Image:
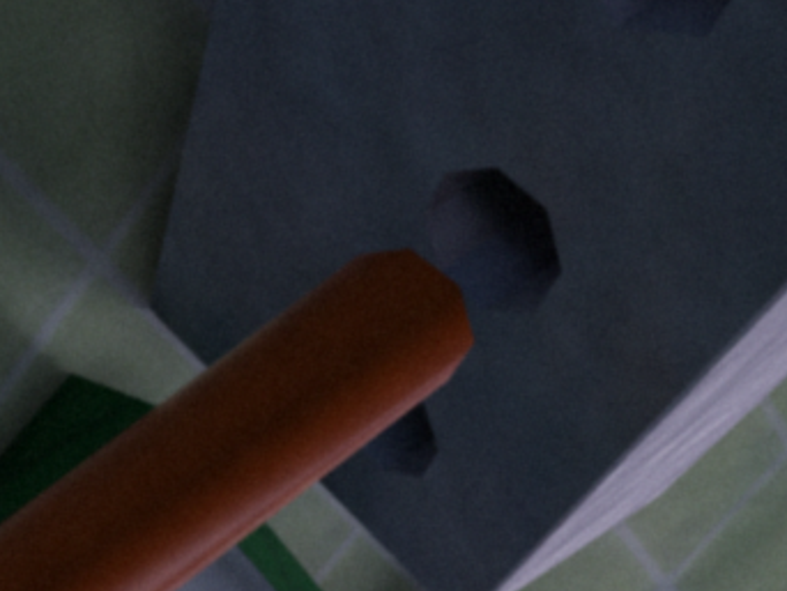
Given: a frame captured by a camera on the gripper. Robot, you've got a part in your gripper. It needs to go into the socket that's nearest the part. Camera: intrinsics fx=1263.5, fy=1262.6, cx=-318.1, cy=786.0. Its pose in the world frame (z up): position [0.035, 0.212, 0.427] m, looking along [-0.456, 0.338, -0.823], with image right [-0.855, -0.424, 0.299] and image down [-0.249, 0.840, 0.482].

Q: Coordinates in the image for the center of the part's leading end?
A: x=405, y=316
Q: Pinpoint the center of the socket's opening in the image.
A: x=489, y=242
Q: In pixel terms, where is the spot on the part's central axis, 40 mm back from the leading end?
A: x=134, y=522
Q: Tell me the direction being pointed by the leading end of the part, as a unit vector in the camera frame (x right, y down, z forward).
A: [0.79, -0.60, 0.10]
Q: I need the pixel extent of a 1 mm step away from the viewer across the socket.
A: 6.2
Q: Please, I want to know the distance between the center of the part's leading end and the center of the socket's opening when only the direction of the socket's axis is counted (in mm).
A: 20.6 mm
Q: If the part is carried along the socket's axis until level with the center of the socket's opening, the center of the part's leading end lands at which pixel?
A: x=561, y=210
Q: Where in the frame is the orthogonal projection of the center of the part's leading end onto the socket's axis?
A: x=346, y=340
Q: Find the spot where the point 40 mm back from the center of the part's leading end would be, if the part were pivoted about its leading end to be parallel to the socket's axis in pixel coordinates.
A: x=105, y=519
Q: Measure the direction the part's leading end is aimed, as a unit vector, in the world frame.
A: [-0.58, -0.81, -0.14]
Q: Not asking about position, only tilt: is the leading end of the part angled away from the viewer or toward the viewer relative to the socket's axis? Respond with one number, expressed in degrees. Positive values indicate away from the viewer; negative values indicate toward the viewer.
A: 8
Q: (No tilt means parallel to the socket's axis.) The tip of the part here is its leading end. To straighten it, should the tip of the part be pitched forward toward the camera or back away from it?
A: The tip should be pitched forward toward the camera.
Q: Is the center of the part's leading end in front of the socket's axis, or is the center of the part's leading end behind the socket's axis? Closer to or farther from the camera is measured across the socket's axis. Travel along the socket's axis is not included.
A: in front
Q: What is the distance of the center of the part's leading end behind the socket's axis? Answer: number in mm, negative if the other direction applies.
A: -11.5
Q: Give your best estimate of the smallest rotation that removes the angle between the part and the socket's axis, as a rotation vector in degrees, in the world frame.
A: [-7, 4, 2]
